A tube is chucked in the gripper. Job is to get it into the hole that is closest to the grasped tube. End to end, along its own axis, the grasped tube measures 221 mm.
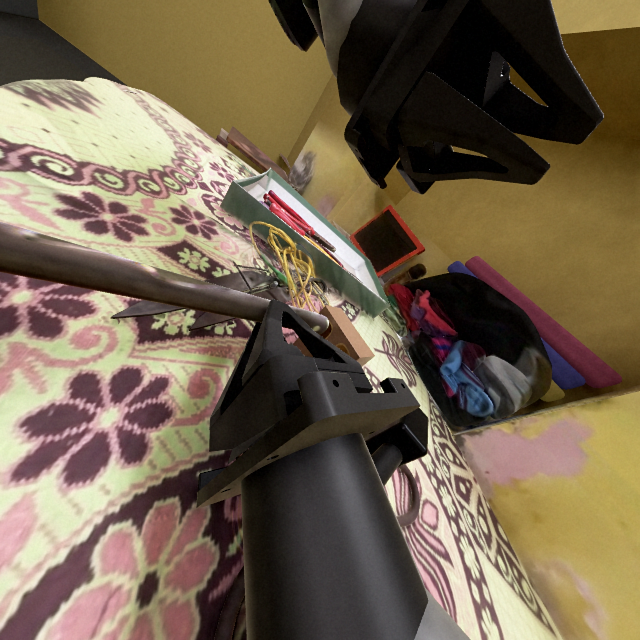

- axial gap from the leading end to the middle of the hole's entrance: 2 mm
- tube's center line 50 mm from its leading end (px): (280,315)
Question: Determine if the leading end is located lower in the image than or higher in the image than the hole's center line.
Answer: higher
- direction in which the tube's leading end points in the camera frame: [0.71, 0.19, 0.68]
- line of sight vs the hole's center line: 41.9 degrees
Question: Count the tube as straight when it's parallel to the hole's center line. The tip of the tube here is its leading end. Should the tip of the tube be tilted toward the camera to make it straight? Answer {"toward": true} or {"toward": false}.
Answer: {"toward": false}
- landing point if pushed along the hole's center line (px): (324,325)
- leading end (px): (322,325)
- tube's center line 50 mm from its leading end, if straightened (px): (281,321)
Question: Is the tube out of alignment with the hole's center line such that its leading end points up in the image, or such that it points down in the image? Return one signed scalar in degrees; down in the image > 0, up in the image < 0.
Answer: +5.4
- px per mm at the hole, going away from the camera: 0.7
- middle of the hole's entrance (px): (323,329)
